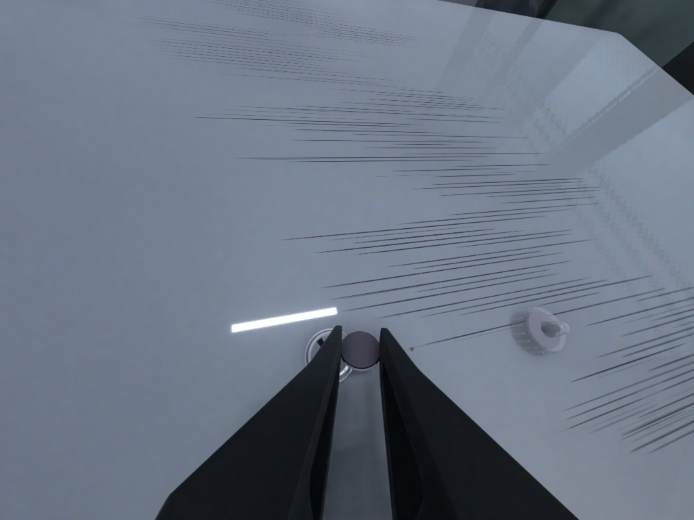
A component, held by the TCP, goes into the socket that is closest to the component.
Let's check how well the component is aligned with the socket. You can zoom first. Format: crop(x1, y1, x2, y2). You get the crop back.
crop(290, 300, 430, 440)
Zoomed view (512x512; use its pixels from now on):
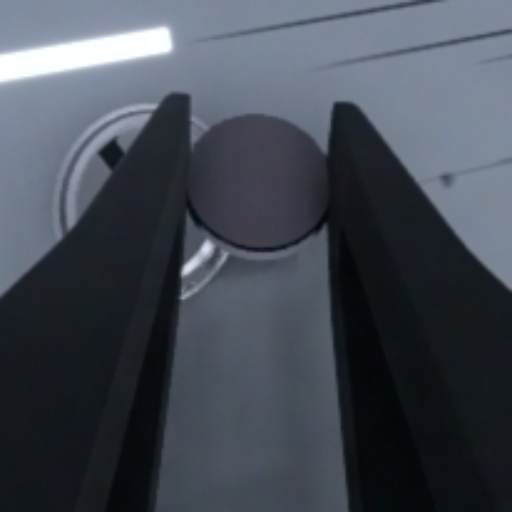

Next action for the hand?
Swing the component's back end 8° right and 30° toward the bottom of the picture, pivoting on its leading end. Move the component 13 mm left and 2 mm toward the bottom of the picture. Then guide it straight in.
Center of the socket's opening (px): [152, 201]
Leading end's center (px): [257, 189]
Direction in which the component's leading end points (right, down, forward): [-0.01, 0.81, 0.59]
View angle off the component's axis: 31°

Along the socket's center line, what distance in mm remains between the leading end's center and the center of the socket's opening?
Unclear from nearly end-on: roughly 9 to 23 mm. A side view would help.
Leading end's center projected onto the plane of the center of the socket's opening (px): [233, 189]
